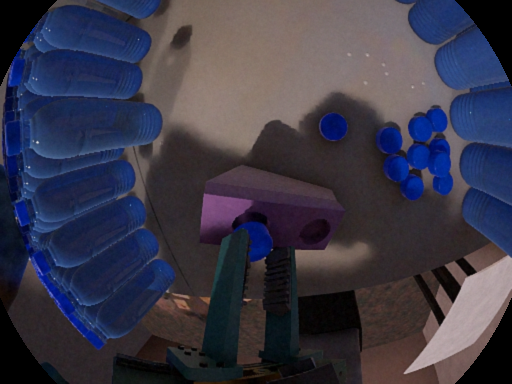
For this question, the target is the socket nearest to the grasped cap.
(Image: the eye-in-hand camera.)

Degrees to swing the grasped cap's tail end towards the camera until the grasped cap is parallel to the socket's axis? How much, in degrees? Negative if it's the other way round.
-0.6
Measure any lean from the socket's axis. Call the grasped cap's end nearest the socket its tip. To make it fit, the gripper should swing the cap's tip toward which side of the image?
Right
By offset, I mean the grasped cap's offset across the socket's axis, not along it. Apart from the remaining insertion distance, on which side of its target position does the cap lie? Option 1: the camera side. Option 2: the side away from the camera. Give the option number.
2
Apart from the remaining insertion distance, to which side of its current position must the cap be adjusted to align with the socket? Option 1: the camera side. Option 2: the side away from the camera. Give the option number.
1
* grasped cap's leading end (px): (249, 237)
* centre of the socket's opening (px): (250, 227)
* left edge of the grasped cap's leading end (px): (231, 242)
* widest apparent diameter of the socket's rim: 39 px
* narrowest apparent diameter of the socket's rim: 29 px
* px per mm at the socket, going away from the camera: 1.0
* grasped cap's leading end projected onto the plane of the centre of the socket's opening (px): (248, 231)
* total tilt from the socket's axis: 7.8°
